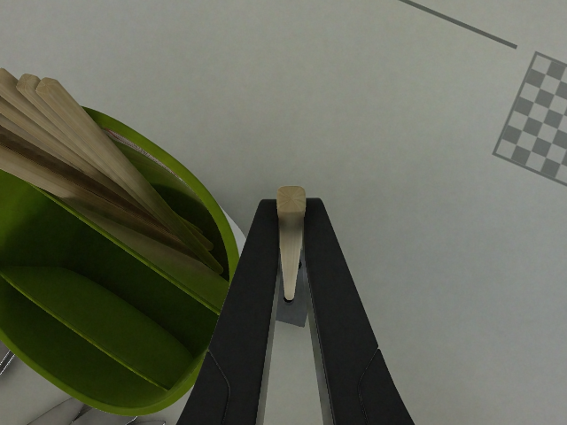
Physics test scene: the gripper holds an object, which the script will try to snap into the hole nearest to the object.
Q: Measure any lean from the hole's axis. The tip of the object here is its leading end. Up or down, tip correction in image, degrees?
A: Up 8°
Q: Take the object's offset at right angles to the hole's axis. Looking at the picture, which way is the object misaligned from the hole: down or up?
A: Up
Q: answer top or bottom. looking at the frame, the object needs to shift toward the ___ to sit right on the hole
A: bottom
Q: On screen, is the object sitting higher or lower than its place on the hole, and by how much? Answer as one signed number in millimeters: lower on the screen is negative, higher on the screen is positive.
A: +2.8 mm
